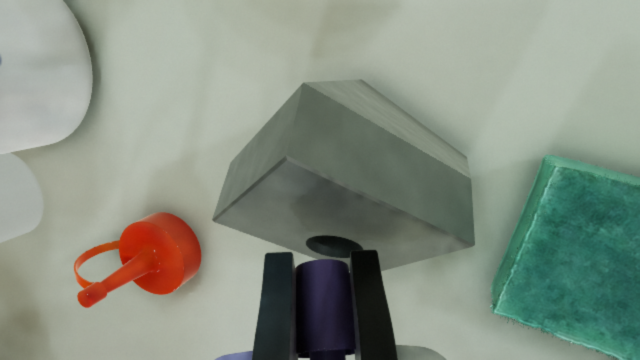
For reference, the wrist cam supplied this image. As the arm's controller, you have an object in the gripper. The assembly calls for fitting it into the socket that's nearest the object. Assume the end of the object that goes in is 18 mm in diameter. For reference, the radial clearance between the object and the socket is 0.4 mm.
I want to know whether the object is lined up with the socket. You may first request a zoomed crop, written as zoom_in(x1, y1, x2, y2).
zoom_in(190, 90, 460, 360)
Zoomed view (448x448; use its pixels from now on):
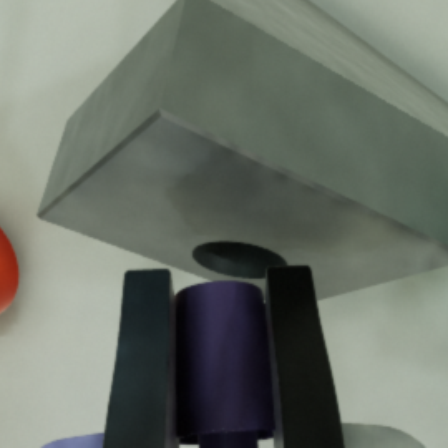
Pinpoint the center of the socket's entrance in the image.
(239, 261)
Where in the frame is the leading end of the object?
(218, 294)
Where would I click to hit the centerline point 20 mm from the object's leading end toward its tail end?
(226, 418)
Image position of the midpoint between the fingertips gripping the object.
(222, 311)
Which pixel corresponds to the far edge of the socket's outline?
(236, 277)
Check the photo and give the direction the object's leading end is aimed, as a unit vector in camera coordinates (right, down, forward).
[-0.06, -0.86, 0.50]
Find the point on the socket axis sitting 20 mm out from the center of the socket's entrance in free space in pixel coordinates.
(225, 366)
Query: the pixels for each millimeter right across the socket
5.2
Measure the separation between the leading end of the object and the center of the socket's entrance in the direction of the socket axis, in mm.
10 mm
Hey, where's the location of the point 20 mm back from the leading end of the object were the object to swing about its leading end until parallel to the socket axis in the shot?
(199, 416)
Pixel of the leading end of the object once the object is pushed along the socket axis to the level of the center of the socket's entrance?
(226, 240)
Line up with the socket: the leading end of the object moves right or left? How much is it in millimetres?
right, 3 mm
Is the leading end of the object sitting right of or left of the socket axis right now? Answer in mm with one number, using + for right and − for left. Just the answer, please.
-3
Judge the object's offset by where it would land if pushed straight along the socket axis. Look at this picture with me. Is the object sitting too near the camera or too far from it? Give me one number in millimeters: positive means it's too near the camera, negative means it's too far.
+9 mm
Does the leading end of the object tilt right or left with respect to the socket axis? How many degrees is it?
left, 12 deg
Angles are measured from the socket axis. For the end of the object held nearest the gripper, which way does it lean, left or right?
right
